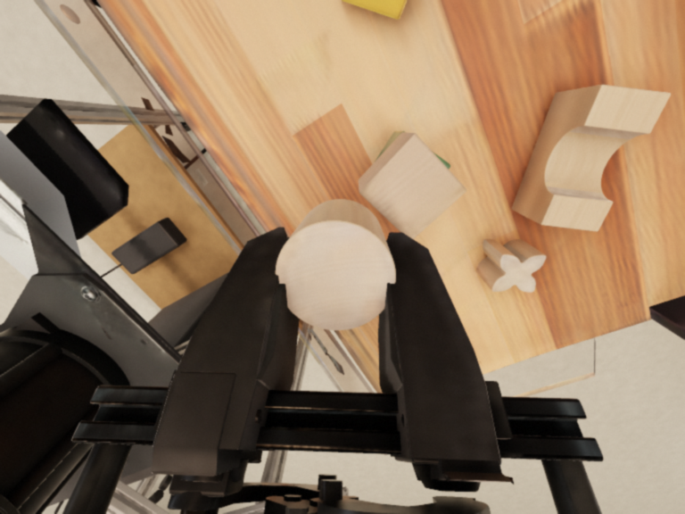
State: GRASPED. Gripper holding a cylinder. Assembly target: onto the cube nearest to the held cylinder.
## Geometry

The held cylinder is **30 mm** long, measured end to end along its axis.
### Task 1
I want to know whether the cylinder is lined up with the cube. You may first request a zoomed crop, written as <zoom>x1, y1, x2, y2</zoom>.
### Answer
<zoom>180, 10, 590, 420</zoom>
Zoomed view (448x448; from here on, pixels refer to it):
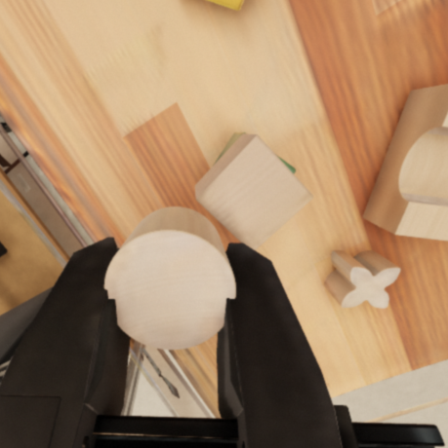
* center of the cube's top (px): (254,198)
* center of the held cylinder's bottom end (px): (175,252)
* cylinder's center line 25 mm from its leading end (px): (170,285)
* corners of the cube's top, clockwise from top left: (257,133), (315,197), (252,253), (194,200)
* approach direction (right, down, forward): [0.04, -0.42, 0.91]
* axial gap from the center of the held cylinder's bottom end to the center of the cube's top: 22.2 mm
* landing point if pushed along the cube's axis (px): (178,230)
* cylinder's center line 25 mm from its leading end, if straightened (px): (170,293)
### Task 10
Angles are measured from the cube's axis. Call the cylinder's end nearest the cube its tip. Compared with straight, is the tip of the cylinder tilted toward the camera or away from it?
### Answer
The tip is tilted 4° away from the camera.
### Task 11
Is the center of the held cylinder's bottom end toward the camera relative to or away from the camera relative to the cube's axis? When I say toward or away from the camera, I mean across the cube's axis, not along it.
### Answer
away
